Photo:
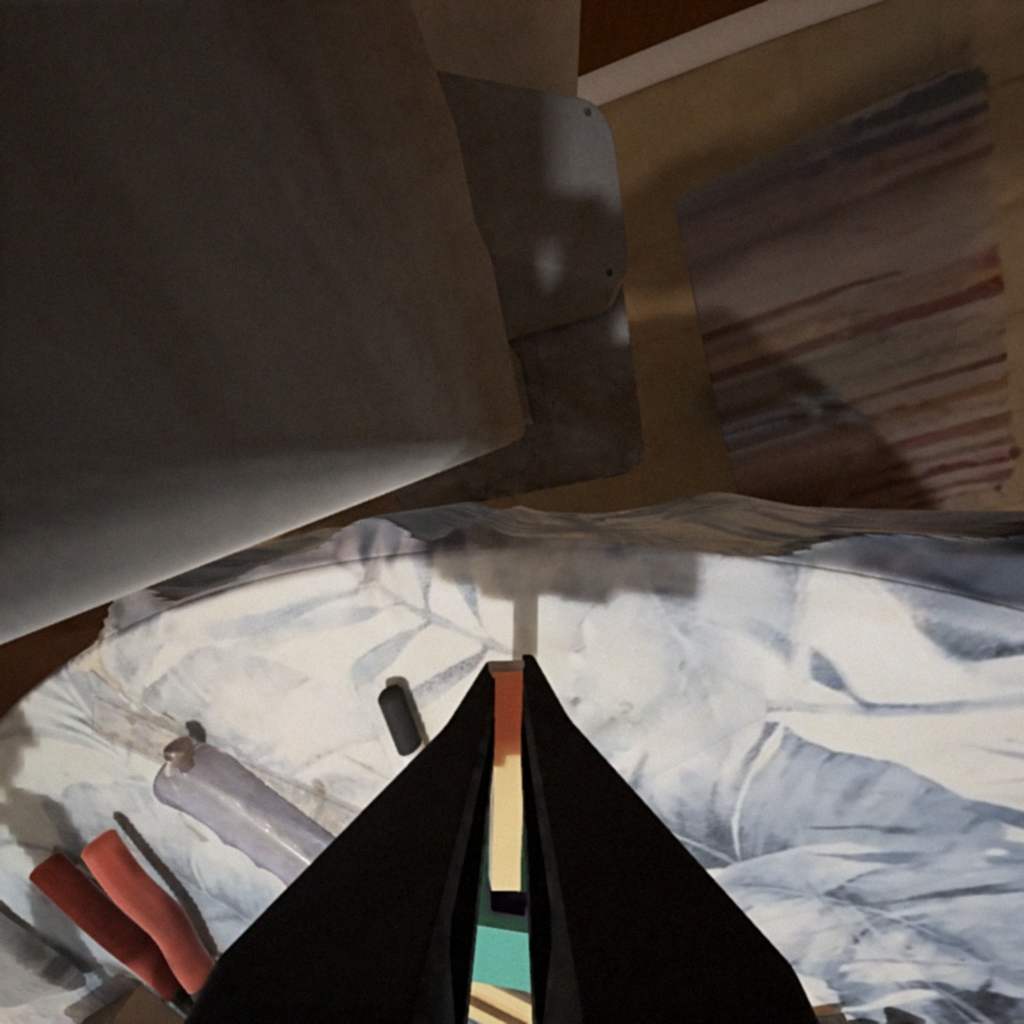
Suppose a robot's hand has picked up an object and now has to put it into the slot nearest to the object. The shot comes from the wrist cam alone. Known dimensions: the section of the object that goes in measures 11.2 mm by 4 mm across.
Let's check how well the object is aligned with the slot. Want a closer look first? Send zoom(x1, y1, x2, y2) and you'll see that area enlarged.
zoom(370, 710, 610, 950)
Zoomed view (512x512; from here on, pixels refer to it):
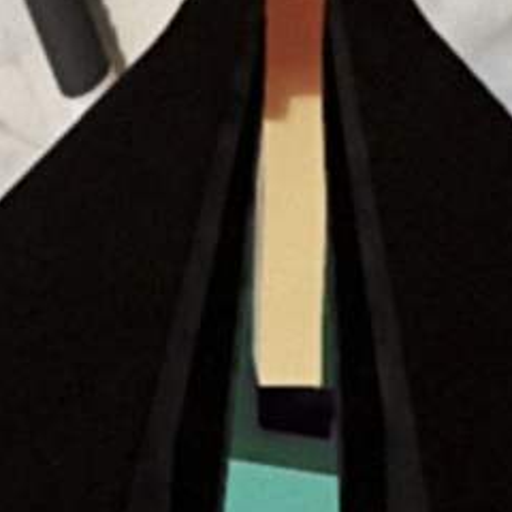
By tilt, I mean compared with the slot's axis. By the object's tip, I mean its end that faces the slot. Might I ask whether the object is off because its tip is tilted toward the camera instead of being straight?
No
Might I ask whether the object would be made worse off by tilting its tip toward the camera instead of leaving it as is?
No
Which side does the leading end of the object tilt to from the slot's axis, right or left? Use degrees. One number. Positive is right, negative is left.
0
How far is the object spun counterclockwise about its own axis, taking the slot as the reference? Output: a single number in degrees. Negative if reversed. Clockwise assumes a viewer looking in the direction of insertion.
6
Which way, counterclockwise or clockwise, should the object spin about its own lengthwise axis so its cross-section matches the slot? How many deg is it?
Clockwise, 6°
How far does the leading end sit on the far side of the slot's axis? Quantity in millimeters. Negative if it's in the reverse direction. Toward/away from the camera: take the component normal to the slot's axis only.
-2.9
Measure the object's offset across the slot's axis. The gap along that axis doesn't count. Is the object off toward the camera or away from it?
toward
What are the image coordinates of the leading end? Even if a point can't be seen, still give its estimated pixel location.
(286, 370)
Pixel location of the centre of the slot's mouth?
(292, 408)
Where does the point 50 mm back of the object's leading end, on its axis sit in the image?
(287, 158)
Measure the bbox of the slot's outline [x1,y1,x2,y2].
[255, 377, 333, 439]
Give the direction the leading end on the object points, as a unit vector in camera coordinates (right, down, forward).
[-0.01, 0.94, 0.33]
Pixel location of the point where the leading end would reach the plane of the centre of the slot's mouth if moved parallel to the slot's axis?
(286, 430)
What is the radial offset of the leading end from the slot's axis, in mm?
3.0 mm
